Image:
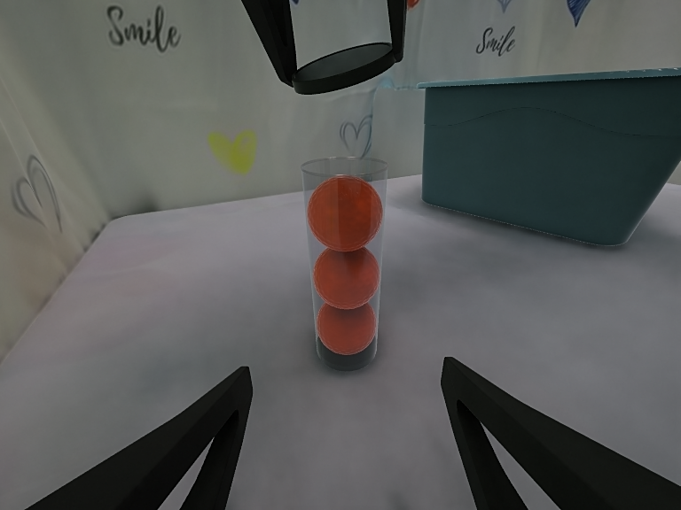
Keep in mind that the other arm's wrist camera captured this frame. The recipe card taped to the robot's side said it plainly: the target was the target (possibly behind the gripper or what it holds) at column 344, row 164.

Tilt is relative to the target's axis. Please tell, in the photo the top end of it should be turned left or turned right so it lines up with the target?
right
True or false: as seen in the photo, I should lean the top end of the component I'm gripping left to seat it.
False
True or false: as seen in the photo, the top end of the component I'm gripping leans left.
True
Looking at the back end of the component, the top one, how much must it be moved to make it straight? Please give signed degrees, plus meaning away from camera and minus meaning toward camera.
+16°
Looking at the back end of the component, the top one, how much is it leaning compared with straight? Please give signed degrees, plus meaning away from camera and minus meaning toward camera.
-16°
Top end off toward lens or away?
toward
